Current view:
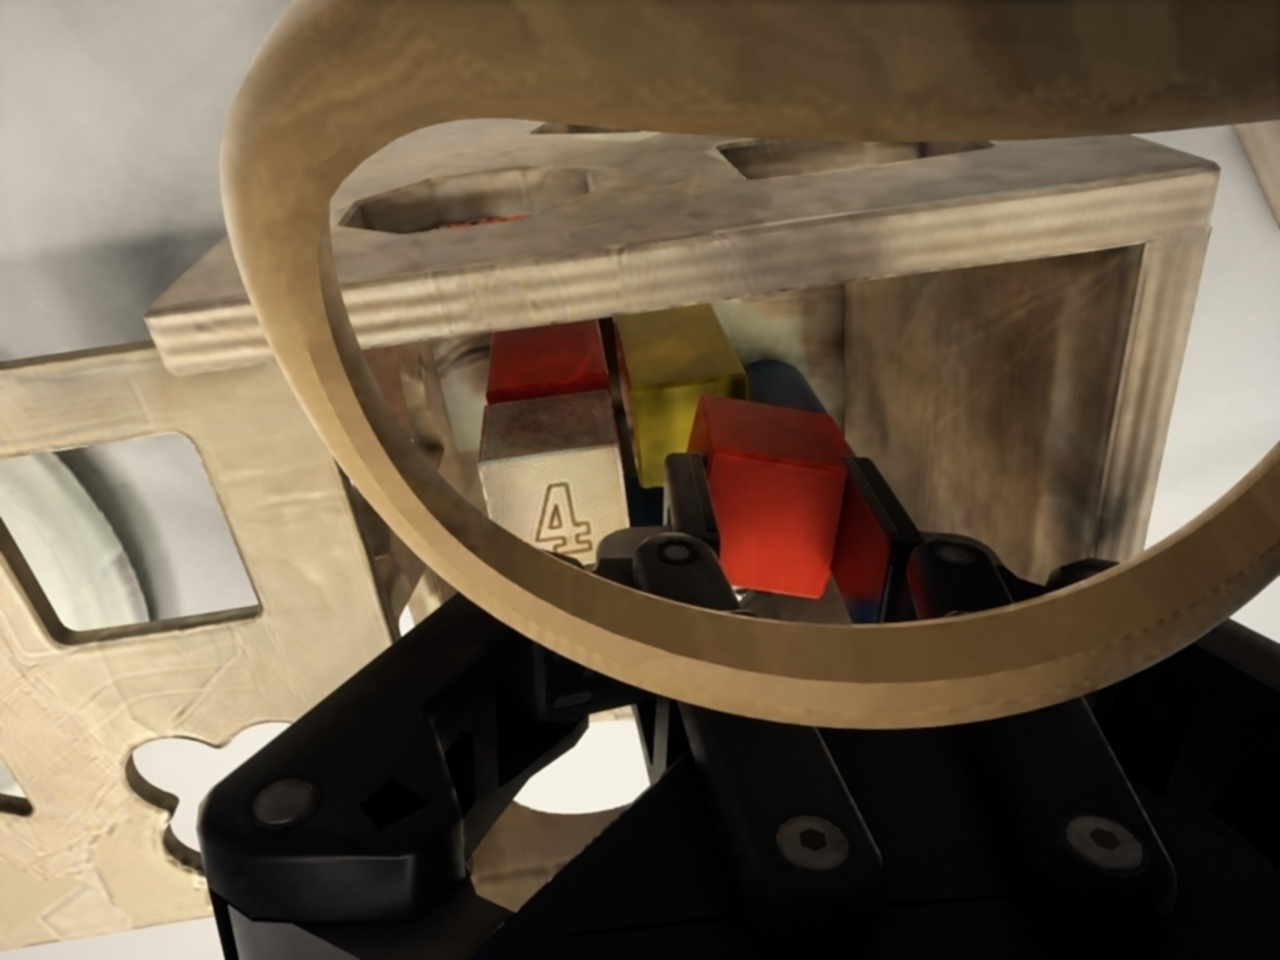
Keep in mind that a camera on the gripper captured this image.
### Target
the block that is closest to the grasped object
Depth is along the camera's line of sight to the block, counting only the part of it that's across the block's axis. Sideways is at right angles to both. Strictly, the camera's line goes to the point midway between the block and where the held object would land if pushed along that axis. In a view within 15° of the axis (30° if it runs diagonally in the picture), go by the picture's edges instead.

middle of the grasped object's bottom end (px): (750, 463)
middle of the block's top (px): (693, 434)
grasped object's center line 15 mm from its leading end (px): (759, 497)
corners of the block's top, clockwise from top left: (629, 388), (749, 373), (752, 477), (640, 491)
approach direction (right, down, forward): [-0.10, -0.50, 0.86]
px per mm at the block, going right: 4.2
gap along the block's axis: 25.5 mm
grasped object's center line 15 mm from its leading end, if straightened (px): (766, 500)
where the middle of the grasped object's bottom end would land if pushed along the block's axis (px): (728, 411)

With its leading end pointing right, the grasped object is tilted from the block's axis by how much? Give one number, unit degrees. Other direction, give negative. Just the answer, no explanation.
4

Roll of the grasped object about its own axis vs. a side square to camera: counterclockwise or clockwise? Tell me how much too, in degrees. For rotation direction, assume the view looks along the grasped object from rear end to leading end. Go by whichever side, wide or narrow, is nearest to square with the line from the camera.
28° clockwise

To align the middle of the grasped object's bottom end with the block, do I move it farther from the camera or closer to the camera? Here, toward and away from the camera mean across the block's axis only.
farther

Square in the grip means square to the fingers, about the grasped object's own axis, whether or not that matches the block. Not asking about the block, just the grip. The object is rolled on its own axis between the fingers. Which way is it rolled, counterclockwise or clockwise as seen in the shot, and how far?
Clockwise, 9°

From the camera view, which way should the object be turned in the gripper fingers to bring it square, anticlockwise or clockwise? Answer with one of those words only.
anticlockwise

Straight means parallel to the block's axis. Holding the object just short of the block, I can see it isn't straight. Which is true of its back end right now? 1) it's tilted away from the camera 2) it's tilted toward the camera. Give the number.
2

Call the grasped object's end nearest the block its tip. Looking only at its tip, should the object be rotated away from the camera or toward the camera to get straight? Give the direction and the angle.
Toward the camera, 4°

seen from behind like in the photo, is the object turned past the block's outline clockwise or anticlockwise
clockwise

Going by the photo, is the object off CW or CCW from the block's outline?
It's off 16° CW.
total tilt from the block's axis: 6°
